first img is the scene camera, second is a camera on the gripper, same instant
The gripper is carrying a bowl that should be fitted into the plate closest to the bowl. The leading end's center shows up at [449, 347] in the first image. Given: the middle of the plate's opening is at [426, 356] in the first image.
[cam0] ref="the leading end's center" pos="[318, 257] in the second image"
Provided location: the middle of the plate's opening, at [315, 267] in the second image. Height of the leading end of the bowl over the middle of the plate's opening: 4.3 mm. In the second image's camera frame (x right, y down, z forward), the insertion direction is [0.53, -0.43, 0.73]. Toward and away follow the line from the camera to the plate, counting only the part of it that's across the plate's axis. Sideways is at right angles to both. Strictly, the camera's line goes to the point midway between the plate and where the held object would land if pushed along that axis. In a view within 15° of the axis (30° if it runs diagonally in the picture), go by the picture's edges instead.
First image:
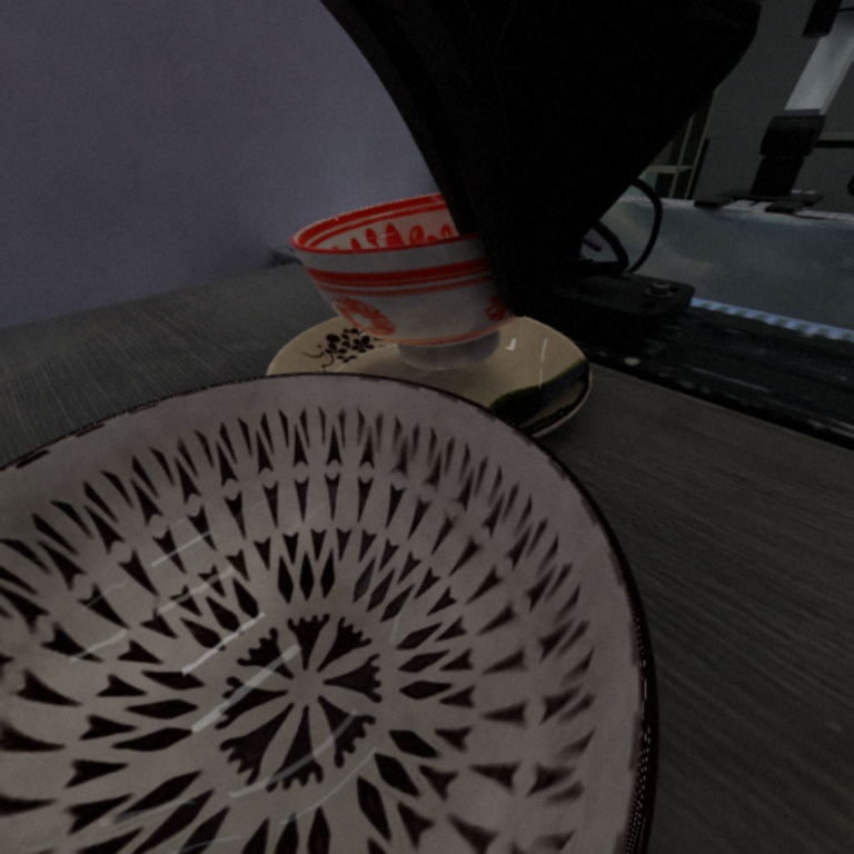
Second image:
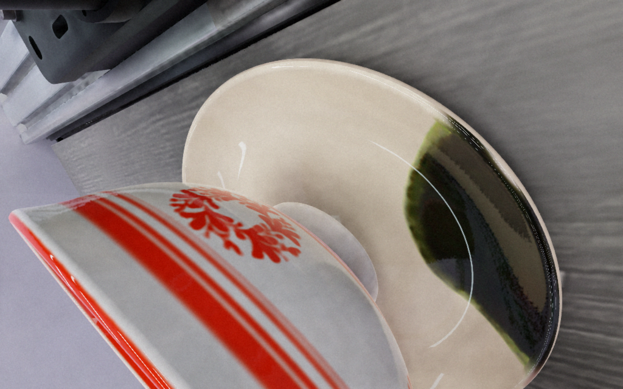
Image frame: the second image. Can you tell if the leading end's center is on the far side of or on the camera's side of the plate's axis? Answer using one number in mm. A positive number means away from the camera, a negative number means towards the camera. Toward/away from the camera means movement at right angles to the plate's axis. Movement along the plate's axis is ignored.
-11
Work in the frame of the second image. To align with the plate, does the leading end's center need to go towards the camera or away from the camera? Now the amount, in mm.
11 mm away
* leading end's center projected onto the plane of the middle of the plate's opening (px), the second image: [324, 250]
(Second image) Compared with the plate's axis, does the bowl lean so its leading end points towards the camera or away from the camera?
towards
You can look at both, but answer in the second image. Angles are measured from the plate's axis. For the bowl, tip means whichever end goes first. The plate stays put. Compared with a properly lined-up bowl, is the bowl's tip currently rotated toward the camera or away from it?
The tip is rotated 7° toward the camera.
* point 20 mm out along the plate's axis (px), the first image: [425, 317]
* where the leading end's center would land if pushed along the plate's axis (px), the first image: [449, 355]
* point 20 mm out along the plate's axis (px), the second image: [285, 302]
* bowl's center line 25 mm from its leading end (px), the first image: [443, 296]
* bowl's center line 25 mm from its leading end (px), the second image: [272, 308]
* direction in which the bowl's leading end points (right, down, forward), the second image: [0.58, -0.51, 0.64]
